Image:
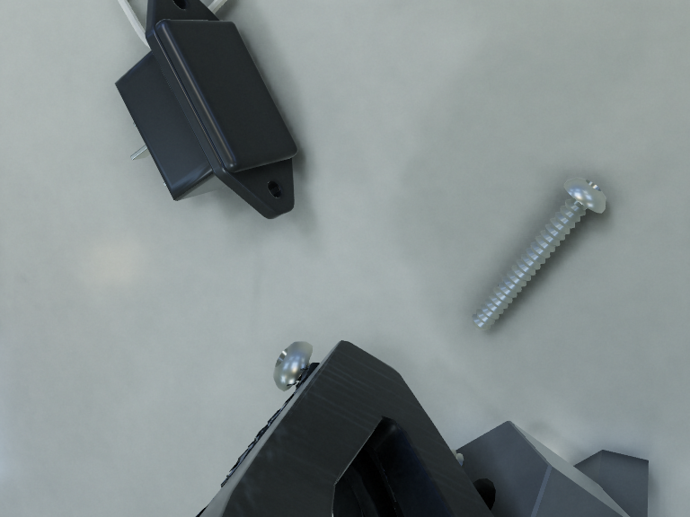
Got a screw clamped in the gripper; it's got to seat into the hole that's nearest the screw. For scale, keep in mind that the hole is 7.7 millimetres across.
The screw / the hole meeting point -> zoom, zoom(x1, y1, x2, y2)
zoom(410, 397, 530, 517)
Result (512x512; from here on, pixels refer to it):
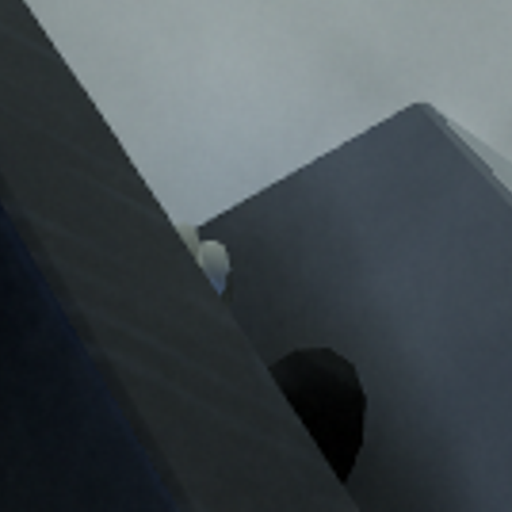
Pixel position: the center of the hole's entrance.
(286, 445)
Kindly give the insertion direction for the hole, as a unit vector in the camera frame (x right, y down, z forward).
[0.76, 0.57, 0.32]
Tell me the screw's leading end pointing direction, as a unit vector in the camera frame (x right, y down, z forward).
[0.80, 0.54, 0.24]
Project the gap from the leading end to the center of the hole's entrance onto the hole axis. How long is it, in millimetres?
3.3 mm
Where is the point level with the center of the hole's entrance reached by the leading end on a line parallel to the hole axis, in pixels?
(274, 346)
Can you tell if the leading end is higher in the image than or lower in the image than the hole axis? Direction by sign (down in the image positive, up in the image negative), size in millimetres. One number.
-2.7
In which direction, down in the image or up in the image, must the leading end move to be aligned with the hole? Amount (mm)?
down, 2.7 mm
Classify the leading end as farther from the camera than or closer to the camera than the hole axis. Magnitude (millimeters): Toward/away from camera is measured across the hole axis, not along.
farther, 3.5 mm
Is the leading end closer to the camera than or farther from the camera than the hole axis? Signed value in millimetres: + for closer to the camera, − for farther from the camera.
-3.5
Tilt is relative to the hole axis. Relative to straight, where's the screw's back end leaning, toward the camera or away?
It's leaning away from the camera.
